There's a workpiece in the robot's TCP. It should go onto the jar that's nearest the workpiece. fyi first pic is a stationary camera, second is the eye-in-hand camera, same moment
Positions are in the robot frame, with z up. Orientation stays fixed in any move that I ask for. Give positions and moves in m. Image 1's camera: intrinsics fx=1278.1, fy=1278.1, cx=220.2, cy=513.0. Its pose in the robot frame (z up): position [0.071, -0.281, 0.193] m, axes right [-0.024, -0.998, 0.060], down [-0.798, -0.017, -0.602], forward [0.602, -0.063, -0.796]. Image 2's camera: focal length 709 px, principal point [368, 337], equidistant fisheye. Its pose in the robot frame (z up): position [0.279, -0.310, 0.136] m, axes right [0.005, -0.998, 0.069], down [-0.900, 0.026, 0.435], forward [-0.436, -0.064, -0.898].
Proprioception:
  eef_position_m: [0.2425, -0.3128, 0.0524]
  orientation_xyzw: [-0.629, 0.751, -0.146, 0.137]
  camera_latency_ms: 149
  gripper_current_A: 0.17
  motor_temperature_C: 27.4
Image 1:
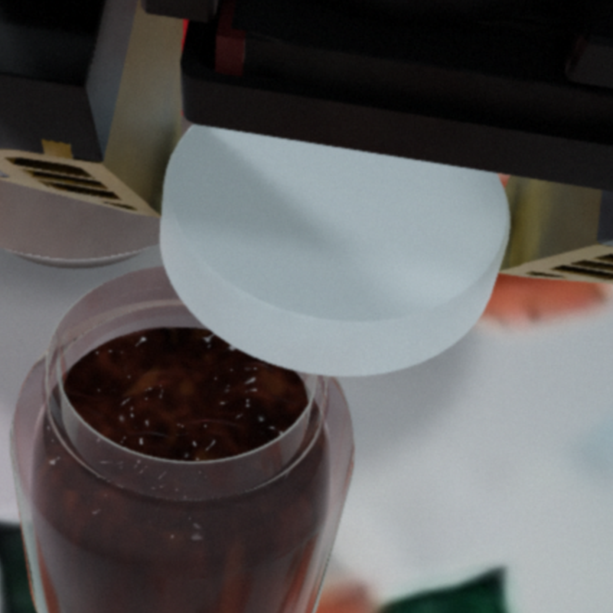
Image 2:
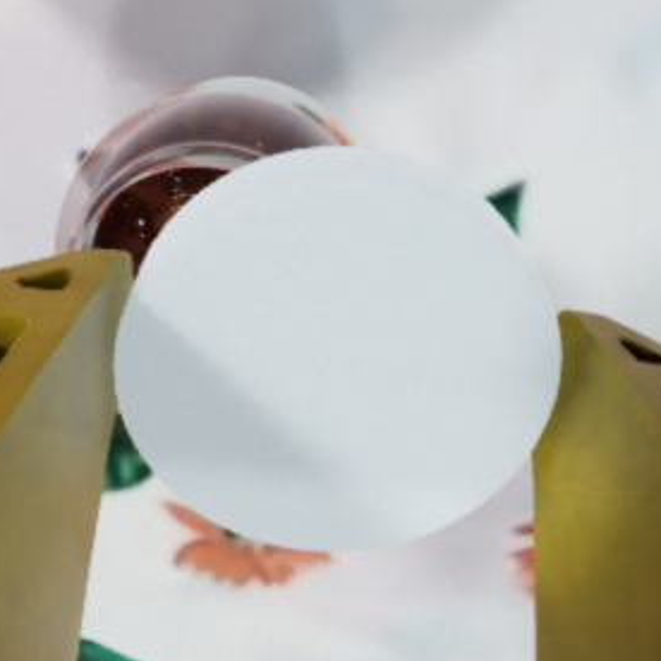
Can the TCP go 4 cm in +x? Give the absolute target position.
[0.2825, -0.3128, 0.0524]

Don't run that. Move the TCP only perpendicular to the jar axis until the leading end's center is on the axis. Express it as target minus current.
[-0.0031, 0.0226, 0.0000]

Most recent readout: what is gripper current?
0.17 A
